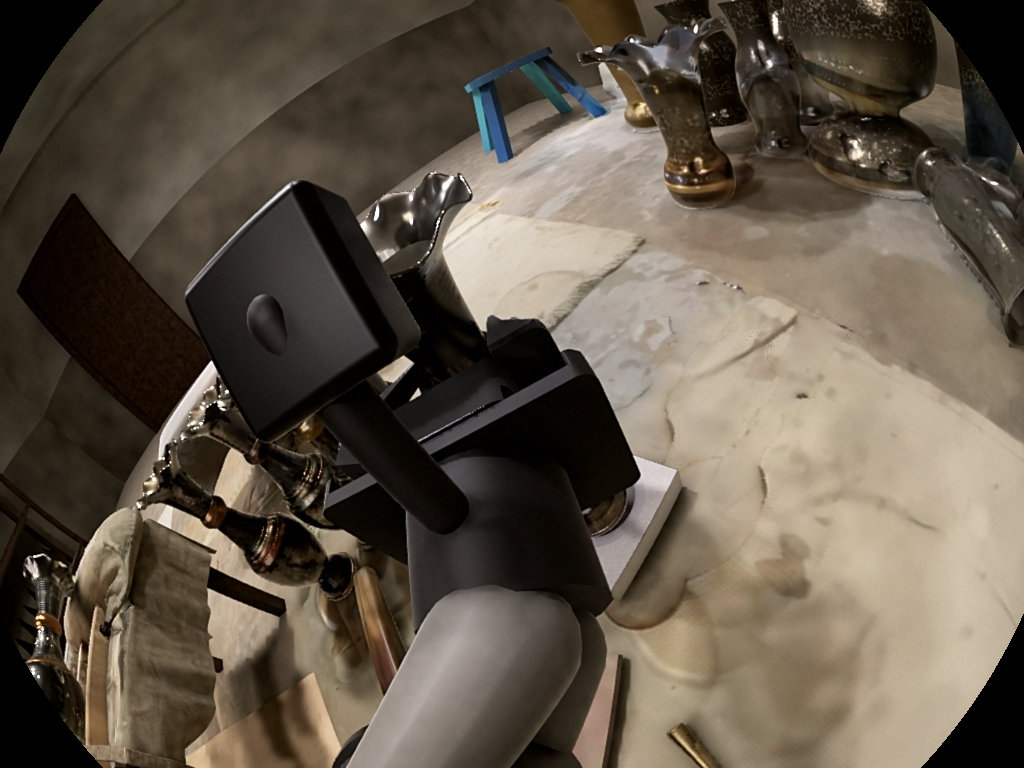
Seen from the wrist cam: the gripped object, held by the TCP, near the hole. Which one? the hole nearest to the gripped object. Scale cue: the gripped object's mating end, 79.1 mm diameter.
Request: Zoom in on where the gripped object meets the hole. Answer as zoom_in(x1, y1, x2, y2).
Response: zoom_in(430, 200, 800, 570)
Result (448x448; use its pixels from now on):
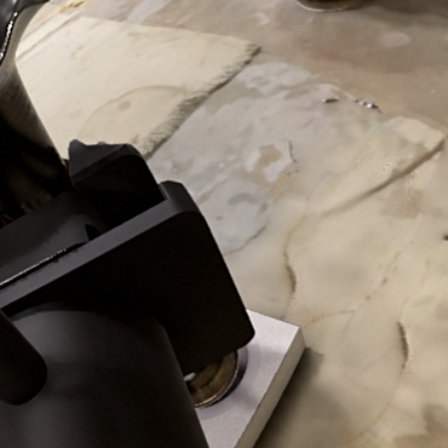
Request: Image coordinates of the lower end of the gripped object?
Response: (191, 362)
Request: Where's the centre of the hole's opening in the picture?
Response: (198, 361)
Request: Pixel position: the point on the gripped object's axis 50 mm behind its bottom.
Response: (171, 341)
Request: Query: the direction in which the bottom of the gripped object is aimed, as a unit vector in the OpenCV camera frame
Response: [0.44, 0.56, 0.70]
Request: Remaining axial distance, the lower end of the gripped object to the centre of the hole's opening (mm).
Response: 5.7 mm
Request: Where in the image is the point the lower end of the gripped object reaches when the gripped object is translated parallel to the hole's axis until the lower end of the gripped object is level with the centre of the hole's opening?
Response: (193, 365)
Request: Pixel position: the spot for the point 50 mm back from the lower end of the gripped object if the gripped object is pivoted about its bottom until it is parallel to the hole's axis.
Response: (169, 336)
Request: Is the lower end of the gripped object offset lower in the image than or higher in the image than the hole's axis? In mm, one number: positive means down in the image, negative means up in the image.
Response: 2.6
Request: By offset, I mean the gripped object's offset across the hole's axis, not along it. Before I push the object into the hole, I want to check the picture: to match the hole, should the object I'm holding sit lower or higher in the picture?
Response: higher
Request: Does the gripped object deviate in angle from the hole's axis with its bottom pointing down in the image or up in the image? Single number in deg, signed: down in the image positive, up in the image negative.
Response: -5
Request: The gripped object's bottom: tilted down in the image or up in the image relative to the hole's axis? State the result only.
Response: Up
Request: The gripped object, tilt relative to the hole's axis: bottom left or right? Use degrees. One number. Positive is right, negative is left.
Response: -1
